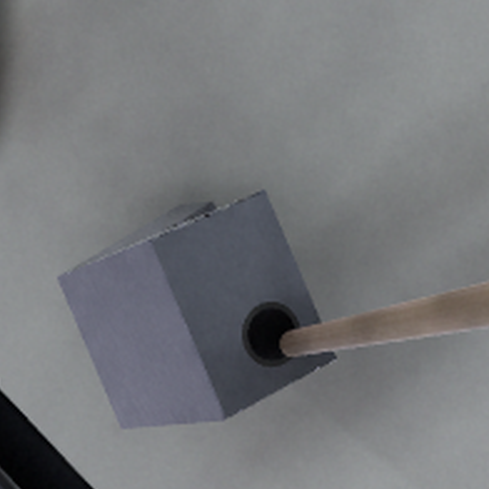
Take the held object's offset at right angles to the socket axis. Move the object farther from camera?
No
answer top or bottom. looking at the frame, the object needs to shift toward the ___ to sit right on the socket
top
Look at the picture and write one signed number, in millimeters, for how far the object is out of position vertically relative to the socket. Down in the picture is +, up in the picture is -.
+2.4 mm
